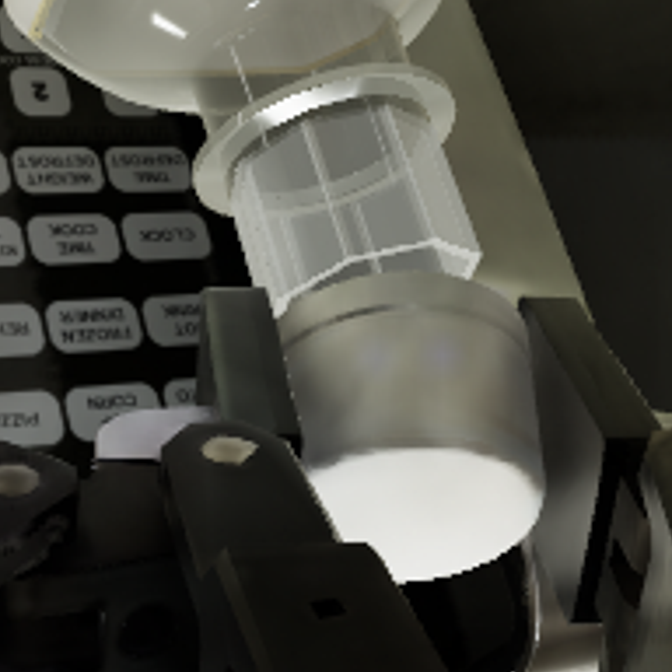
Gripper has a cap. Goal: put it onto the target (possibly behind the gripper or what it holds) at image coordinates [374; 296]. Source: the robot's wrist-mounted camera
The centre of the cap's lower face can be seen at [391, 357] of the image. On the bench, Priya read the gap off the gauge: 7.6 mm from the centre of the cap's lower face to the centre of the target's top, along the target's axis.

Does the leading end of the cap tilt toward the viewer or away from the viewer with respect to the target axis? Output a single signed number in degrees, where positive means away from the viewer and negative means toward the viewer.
+19
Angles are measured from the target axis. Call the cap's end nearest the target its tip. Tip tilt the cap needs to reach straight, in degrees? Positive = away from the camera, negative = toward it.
-19°
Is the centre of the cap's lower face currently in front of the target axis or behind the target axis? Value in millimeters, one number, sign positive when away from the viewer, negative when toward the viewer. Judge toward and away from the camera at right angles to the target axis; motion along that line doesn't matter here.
+0.4
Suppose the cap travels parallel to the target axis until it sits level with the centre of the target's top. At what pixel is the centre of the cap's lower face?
[372, 298]
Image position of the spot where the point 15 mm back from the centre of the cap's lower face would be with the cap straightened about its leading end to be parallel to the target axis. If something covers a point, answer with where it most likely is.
[429, 479]
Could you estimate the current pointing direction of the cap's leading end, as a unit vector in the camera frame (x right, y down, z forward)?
[0.01, -0.69, 0.73]
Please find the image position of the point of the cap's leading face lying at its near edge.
[371, 270]
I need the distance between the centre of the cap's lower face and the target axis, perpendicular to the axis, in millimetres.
0.5
